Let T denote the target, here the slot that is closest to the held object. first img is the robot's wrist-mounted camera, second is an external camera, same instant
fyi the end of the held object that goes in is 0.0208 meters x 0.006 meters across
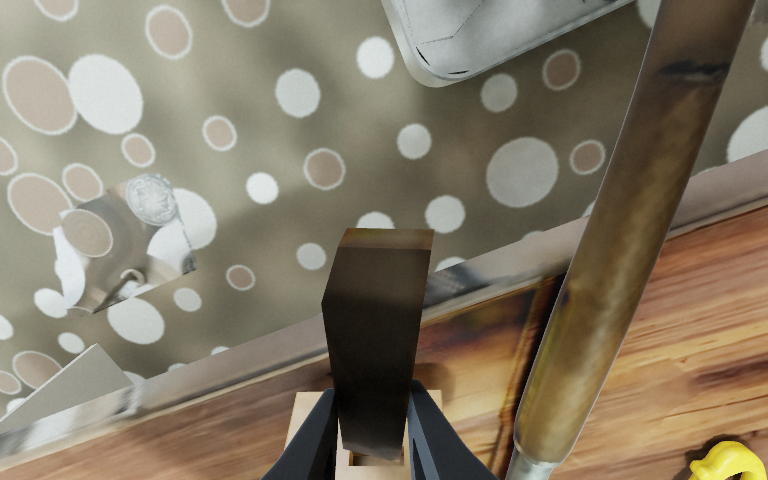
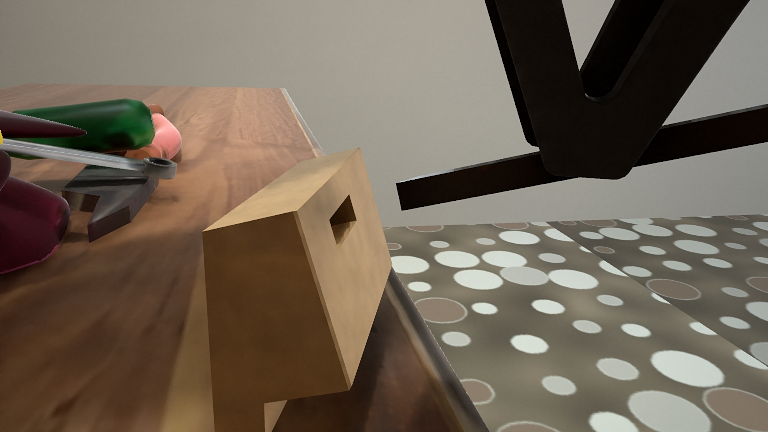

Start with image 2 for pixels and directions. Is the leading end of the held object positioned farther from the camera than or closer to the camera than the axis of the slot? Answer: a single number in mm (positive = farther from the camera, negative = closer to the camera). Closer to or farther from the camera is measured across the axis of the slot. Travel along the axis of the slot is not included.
-1.1

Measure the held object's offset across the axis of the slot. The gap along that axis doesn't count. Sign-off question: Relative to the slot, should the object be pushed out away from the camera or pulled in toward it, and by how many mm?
Out away from the camera, 1.1 mm

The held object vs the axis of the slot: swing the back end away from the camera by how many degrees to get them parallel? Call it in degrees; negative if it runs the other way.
5

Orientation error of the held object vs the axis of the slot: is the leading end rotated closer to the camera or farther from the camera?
Farther

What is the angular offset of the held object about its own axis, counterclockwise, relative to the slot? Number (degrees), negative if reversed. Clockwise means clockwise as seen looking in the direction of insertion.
-10

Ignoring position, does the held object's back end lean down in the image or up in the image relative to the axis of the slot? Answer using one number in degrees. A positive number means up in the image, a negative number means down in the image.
-1

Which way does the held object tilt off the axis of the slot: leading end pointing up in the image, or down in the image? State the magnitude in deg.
1° up

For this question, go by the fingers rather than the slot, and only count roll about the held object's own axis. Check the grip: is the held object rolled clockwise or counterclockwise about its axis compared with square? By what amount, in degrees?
13° clockwise
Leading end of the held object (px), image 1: [373, 447]
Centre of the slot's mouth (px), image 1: [376, 455]
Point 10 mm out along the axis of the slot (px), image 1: [374, 445]
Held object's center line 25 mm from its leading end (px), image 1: [373, 415]
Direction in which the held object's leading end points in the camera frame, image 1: [-0.02, 0.78, 0.63]
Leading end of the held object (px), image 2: [409, 192]
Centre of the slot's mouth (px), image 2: [344, 220]
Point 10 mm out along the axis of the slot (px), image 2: [384, 211]
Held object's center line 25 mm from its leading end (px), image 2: [520, 170]
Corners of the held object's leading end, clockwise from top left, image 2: [395, 183], [417, 176], [422, 200], [401, 211]
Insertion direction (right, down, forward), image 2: [-0.96, 0.21, 0.20]
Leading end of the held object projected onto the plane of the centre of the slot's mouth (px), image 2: [340, 207]
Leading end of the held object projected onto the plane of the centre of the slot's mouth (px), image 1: [377, 464]

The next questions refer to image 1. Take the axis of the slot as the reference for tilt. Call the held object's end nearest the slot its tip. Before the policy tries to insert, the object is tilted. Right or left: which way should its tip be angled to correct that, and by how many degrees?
Right, 5 degrees

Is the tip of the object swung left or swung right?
It's swung left.
